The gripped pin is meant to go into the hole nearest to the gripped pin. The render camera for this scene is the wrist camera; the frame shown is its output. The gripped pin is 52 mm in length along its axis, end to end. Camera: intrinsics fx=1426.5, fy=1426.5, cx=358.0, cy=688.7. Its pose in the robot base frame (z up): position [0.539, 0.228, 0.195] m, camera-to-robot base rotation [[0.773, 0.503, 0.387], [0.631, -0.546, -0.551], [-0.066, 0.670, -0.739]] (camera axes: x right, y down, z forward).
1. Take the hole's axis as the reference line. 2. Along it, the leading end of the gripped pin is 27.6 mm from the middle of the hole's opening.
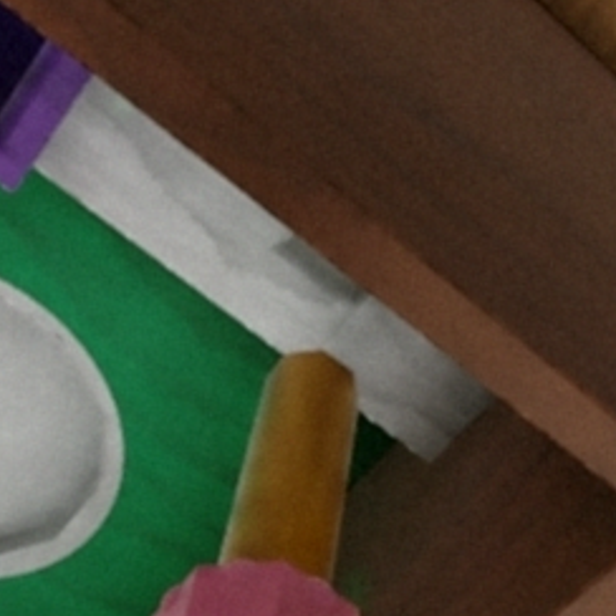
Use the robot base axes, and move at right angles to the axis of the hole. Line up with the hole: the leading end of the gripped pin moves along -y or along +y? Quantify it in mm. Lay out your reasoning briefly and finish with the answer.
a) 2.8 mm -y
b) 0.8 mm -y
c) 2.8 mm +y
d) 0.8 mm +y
Move right ≈ 0.5 mm, along [0.87, 0.49, 0.00]
Move to the far side ≈ 3.5 mm, along [0.49, -0.87, 0.00]
y: 0.5 × 0.49 + 3.5 × -0.87 = -2.8 mm
So: a
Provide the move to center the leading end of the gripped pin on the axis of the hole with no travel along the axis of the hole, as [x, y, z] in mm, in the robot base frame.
[2.2, -2.8, 0.0]
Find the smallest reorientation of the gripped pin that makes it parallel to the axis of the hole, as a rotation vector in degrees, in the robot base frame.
[0, 1, 0]
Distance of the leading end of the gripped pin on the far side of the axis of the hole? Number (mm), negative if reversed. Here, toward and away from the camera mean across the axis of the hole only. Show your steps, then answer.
Leading end at (316, 369), hole at (345, 242)
Gap along the axis ≈ 27.6 mm
Pushed straight in, it lands at (346, 201)
Its miss has a component of 39.9 px to the near side
Scale that way ≈ 11.38 px/mm
Offset = 39.9 / 11.38 = 3.5 mm
So: -3.5
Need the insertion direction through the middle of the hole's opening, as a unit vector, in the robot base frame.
[0.00, 0.00, -1.00]
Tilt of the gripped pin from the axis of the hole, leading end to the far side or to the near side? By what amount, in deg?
0°
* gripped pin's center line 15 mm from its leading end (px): (292, 492)
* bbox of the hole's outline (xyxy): [277, 174, 413, 305]
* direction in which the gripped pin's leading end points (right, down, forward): [0.08, -0.67, 0.74]
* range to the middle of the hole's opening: 12.7 cm
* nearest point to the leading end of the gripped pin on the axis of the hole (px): (316, 414)
